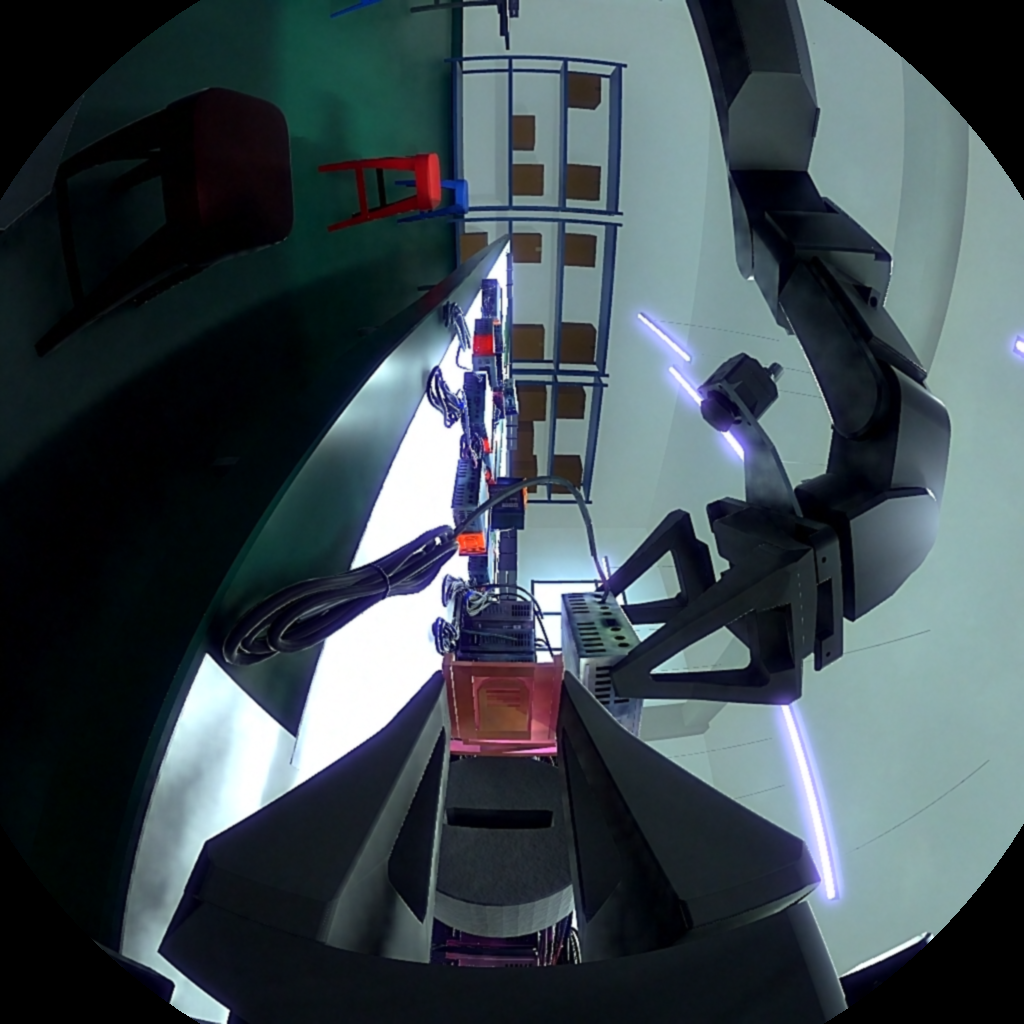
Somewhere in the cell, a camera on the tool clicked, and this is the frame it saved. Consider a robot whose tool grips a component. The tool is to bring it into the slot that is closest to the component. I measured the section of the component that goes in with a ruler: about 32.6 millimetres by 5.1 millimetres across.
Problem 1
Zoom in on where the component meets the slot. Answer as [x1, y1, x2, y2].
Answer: [370, 550, 700, 880]
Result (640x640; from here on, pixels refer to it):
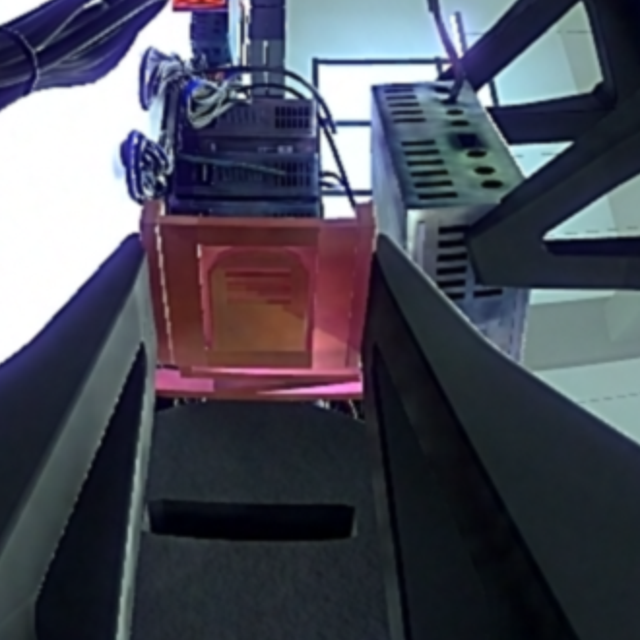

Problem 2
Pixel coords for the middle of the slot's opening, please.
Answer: [249, 521]

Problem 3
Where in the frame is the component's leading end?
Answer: [260, 390]

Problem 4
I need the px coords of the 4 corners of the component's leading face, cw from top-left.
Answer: [152, 375], [368, 378], [371, 399], [149, 396]

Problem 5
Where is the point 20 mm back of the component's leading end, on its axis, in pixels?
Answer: [259, 302]

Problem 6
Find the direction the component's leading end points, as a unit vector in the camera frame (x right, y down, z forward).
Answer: [0.00, 0.94, 0.34]

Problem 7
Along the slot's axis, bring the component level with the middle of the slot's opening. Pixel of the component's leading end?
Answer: [260, 522]

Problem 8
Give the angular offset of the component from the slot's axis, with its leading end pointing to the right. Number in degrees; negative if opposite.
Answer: 0.4

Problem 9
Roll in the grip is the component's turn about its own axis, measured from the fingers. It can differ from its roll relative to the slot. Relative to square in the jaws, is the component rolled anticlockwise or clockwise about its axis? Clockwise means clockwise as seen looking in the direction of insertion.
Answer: Clockwise

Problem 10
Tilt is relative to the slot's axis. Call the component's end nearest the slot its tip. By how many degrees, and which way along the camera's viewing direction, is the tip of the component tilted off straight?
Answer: 11.0° away from the camera

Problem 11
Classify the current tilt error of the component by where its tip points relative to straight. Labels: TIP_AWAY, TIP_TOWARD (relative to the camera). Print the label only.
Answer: TIP_AWAY

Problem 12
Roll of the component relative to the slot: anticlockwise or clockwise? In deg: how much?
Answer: Anticlockwise, 0.3°

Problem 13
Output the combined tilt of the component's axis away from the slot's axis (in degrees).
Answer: 11.0°
